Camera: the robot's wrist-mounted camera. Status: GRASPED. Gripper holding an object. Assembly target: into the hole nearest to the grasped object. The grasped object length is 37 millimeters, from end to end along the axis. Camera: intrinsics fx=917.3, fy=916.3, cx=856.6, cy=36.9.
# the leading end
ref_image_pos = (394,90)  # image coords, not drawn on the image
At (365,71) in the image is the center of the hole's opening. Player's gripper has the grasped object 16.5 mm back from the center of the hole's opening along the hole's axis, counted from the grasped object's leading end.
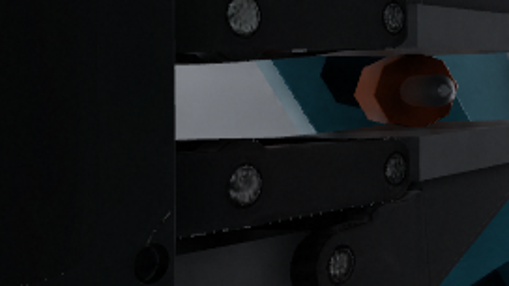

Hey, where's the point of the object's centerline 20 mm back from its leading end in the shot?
(419,90)
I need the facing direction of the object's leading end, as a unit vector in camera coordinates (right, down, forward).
[-0.61, 0.05, 0.79]
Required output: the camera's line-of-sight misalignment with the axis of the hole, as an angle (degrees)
9.0
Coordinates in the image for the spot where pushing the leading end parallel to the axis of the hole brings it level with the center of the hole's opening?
(377,90)
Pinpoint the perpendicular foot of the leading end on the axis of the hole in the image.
(381,69)
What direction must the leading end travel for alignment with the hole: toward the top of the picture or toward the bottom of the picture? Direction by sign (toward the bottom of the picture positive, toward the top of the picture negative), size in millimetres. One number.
-4
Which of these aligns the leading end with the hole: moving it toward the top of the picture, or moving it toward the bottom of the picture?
up
